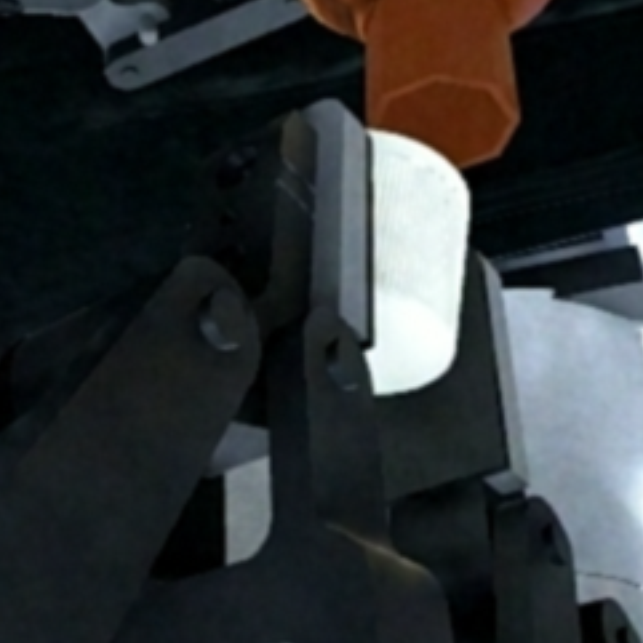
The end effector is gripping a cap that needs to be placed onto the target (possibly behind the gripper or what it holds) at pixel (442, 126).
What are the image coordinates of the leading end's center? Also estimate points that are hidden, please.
(370, 194)
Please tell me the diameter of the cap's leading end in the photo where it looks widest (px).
198 px
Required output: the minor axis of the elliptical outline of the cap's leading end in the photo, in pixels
120 px
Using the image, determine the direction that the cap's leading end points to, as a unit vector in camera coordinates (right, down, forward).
[0.19, -0.74, 0.64]
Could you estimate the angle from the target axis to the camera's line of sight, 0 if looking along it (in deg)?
49°
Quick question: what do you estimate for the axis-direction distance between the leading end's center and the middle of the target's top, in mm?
12 mm
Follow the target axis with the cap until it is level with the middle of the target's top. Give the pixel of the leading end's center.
(369, 133)
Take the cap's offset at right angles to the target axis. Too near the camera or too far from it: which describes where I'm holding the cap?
Too far from it.
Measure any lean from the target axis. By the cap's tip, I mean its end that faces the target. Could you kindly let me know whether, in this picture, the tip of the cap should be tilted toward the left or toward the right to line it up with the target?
The tip should be tilted toward the left.
